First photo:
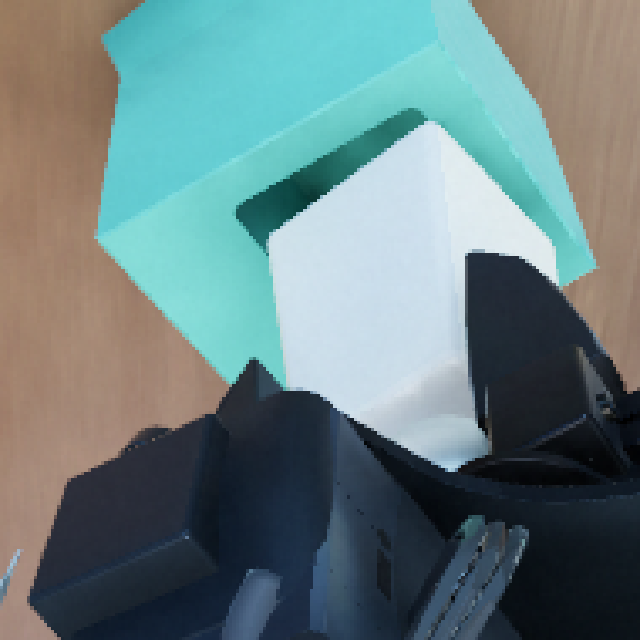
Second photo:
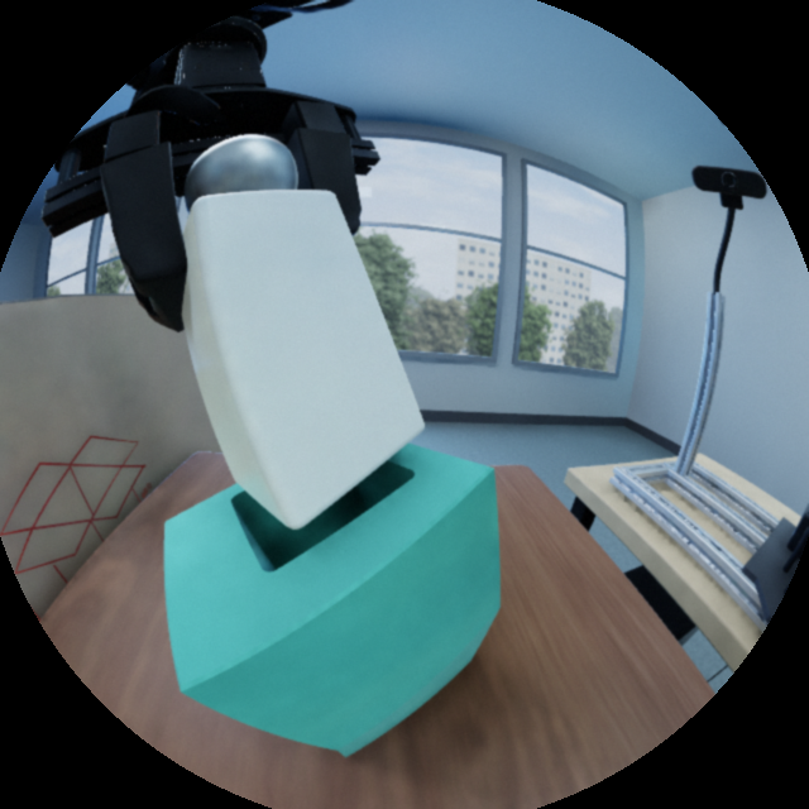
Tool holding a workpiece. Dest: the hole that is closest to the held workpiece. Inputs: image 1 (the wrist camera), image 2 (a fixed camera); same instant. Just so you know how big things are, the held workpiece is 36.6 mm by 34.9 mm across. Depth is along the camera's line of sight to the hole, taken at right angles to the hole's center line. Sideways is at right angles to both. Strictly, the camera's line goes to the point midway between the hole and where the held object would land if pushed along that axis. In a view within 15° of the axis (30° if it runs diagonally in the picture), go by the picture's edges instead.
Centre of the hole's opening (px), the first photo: (376,229)
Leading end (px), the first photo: (411,241)
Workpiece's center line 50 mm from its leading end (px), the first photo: (434,439)
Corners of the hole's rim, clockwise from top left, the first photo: (228,209), (415,102), (519,246), (342,342)
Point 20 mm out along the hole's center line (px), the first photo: (387,298)
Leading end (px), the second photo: (323,459)
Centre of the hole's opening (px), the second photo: (310,490)
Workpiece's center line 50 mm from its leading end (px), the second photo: (249,244)
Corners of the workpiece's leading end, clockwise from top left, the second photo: (235,482), (338,419), (430,428), (296,537)
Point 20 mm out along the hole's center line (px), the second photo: (278,413)
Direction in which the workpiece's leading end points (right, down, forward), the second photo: [0.26, 0.91, 0.33]
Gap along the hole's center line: 6.2 mm
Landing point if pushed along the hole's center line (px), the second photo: (332,481)
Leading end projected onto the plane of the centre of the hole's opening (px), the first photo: (407,221)
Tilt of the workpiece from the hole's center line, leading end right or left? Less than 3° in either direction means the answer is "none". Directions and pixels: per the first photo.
none
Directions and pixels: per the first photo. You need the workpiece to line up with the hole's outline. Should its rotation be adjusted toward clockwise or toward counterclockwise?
It should be adjusted toward clockwise.
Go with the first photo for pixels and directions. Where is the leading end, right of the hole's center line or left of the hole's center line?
Right
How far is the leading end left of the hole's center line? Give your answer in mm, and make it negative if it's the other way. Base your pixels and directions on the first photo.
-5.6
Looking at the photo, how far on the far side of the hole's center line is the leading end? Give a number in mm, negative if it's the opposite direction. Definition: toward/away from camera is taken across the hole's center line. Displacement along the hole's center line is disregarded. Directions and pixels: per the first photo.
-0.6
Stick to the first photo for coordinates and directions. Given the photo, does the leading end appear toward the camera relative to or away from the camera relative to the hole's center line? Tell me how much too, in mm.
Toward, 0.6 mm
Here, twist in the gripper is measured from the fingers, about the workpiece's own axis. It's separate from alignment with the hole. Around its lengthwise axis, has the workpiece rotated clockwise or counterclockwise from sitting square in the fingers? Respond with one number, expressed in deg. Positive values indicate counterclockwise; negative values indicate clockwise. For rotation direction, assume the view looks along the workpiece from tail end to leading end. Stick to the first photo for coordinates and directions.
+9
